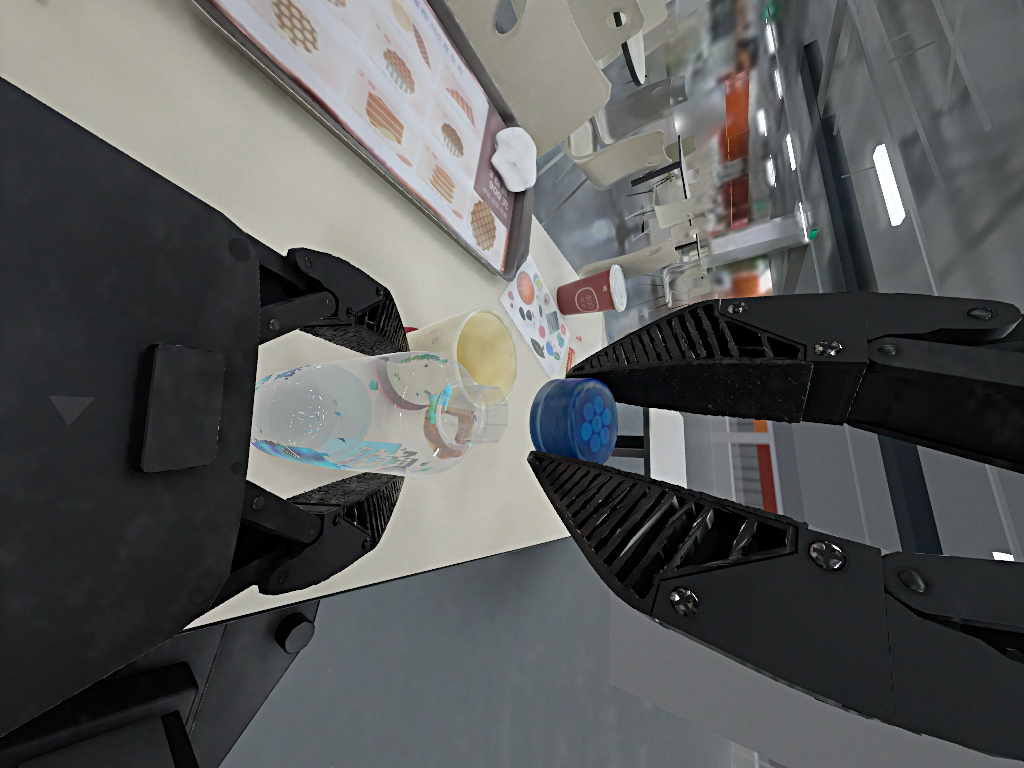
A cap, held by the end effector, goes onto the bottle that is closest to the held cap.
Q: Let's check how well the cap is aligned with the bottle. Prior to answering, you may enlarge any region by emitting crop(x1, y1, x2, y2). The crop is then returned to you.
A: crop(410, 290, 640, 520)
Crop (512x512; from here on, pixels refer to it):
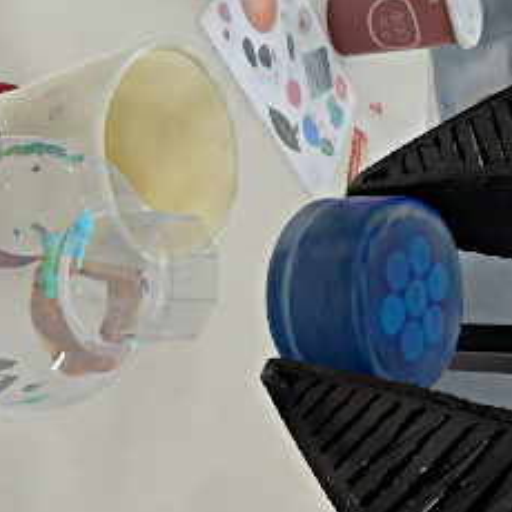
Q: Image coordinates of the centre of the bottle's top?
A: [181, 276]
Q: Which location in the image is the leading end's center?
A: [329, 291]
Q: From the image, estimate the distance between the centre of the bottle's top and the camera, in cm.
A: 13.1 cm
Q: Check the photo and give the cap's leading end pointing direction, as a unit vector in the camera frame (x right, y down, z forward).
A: [-0.67, 0.04, 0.74]
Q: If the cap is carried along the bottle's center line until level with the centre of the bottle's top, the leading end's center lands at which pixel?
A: [191, 289]
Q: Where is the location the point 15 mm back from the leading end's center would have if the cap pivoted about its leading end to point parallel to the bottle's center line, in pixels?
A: [417, 293]
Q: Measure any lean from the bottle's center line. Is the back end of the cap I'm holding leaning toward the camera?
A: Yes.
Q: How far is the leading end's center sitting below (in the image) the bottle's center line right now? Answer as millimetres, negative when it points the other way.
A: +2.4
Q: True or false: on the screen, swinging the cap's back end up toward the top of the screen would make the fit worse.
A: False
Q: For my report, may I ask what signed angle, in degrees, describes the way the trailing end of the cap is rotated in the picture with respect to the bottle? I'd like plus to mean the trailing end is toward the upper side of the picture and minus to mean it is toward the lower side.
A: -2.0°
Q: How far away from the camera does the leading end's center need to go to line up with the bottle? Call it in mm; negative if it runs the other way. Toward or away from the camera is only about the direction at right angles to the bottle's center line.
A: -3.2
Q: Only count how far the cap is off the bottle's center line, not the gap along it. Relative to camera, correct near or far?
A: Near
